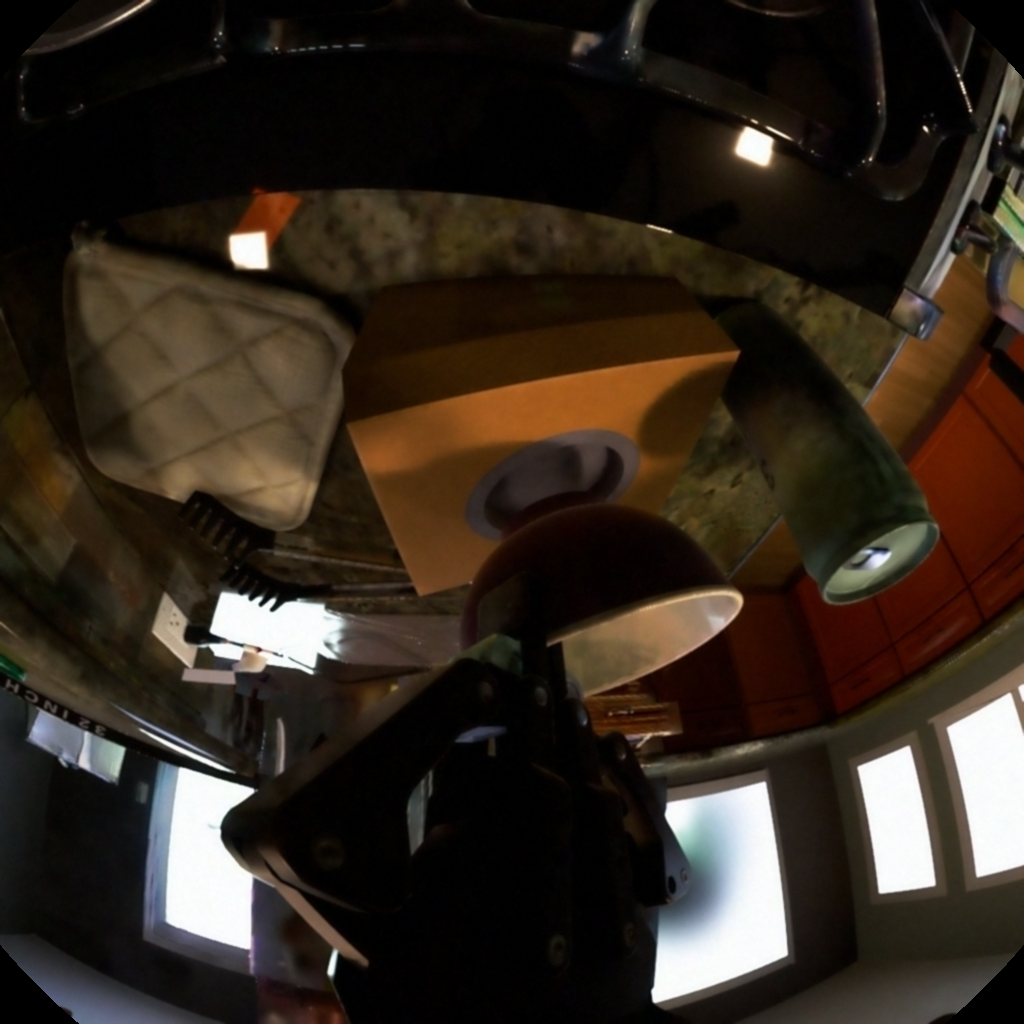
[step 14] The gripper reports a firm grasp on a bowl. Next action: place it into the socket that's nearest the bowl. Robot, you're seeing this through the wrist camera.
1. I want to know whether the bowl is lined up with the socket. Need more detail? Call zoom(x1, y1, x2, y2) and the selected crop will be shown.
zoom(360, 350, 700, 690)
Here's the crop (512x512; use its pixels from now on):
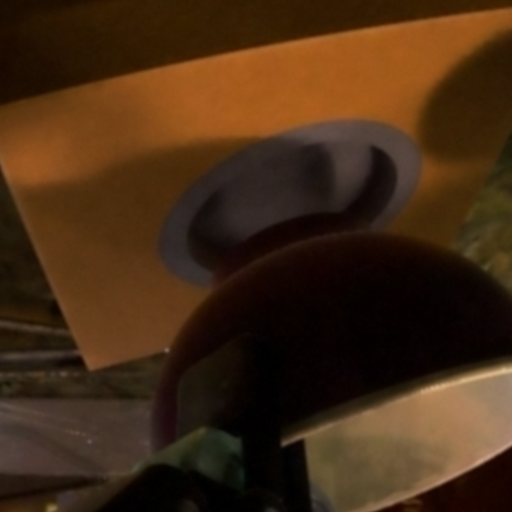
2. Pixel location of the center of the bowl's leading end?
(295, 268)
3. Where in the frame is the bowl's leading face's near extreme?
(275, 223)
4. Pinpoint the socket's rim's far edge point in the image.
(312, 260)
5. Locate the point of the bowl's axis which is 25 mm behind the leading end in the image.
(322, 342)
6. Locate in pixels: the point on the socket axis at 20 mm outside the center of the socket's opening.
(318, 269)
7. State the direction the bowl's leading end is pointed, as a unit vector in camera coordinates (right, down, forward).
[-0.26, -0.79, 0.55]
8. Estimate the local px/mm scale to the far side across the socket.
1.6
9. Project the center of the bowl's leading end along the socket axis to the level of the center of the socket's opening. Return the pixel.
(274, 216)
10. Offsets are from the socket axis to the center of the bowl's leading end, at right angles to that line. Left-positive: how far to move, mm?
-6.1 mm
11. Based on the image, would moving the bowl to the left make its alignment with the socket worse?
Yes
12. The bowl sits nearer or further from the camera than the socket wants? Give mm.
Nearer, 4.2 mm.
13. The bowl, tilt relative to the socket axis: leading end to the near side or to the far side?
Far side
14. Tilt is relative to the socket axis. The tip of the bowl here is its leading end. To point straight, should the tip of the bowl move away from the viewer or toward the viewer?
toward
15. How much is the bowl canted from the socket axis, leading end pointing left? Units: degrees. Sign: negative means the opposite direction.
-1.2
